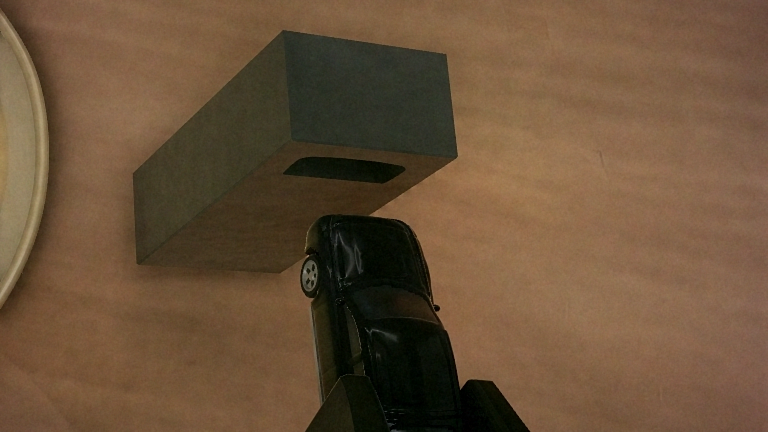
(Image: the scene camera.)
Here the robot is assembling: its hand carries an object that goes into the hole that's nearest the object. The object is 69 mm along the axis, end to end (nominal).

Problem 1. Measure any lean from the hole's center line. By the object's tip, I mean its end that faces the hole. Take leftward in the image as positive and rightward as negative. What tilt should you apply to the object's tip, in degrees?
-3°
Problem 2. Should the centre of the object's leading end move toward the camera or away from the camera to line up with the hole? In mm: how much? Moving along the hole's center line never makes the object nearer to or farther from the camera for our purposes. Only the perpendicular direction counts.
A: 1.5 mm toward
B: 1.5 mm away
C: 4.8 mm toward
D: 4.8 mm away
D
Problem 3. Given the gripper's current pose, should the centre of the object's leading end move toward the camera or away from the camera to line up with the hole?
Away
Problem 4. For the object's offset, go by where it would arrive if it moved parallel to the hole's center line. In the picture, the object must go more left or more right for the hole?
More left
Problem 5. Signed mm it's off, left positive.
-2.0 mm
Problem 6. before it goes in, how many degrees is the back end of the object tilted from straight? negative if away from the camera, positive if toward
+5°
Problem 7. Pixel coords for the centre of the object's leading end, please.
(359, 218)
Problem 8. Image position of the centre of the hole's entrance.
(346, 169)
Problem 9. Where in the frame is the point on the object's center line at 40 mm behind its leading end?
(383, 384)
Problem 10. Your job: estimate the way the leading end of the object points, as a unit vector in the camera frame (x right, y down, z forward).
[-0.13, -0.91, 0.38]
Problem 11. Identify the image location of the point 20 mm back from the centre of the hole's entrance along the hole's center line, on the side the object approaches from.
(353, 250)
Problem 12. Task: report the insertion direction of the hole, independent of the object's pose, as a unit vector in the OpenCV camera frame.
[-0.09, -0.95, 0.31]
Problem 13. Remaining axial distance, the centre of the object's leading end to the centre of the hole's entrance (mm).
13.8 mm
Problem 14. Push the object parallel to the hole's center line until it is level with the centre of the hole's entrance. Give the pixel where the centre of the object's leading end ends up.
(354, 161)
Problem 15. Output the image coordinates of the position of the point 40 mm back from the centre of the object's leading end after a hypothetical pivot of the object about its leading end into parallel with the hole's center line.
(375, 389)
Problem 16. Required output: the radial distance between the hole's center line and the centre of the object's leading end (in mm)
5.2 mm
